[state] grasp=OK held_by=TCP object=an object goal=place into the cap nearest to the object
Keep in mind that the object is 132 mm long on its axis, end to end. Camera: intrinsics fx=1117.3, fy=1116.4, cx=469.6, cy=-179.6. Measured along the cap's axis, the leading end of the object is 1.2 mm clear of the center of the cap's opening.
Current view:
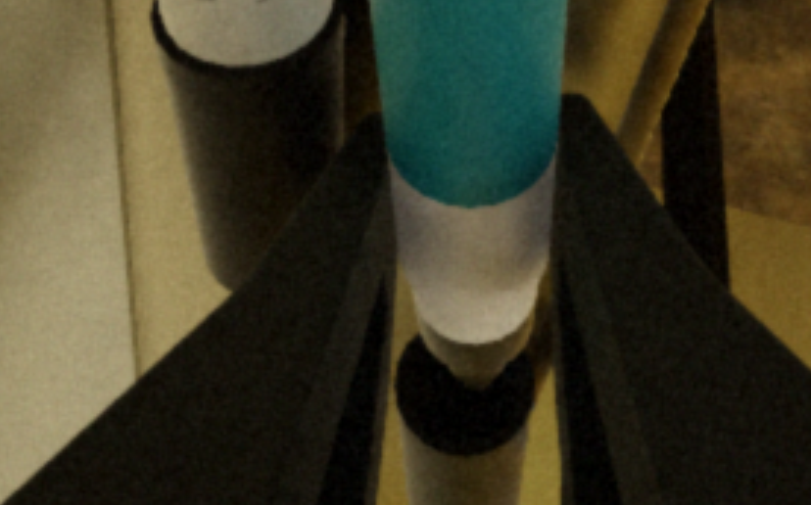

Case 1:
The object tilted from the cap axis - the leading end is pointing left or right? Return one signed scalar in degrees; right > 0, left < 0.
1
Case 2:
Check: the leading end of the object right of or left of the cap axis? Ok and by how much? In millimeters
Right, 1.5 mm
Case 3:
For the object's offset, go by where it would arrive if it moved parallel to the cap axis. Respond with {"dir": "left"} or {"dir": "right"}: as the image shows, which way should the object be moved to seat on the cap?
{"dir": "left"}
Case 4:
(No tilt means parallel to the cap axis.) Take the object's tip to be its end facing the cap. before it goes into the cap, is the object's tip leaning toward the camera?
no
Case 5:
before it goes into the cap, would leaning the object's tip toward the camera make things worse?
no
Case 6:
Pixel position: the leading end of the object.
[477, 381]
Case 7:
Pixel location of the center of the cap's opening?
[464, 381]
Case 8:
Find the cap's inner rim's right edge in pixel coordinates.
[521, 383]
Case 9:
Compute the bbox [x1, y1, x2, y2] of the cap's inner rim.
[408, 327, 521, 441]
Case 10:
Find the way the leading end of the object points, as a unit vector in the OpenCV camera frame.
[0.01, 0.74, 0.67]
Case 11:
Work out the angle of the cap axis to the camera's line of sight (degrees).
26 degrees
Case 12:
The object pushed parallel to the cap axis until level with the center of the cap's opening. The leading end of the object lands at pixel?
[476, 386]
